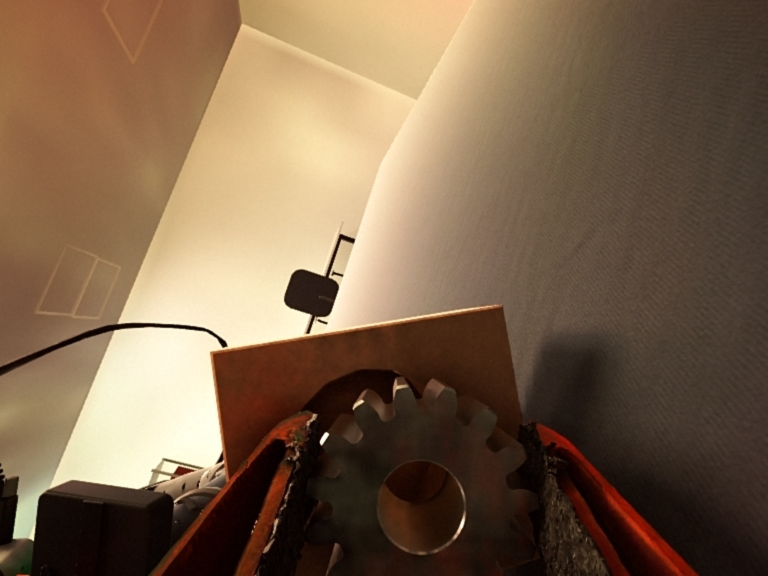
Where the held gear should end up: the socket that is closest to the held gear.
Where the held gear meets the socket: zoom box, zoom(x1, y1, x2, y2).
zoom(230, 146, 660, 576)
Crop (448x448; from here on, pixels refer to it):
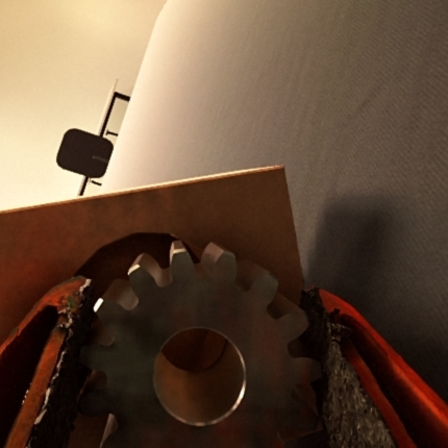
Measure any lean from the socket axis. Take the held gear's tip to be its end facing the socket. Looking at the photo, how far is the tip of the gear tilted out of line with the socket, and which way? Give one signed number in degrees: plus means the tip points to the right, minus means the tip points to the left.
14°
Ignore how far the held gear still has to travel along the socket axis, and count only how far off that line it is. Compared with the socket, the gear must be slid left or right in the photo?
Left
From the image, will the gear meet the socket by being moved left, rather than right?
Yes
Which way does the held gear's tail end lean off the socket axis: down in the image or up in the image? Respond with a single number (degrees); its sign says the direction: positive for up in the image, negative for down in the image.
2
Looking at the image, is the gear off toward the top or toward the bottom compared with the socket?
It's off toward the bottom of the image.
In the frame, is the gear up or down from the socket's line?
It's down from the line in the frame.
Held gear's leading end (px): (191, 335)
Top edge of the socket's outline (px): (149, 231)
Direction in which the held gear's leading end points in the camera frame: [0.02, 0.14, 0.99]
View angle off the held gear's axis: 15 degrees
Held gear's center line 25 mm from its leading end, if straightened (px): (234, 380)
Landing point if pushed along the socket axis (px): (182, 325)
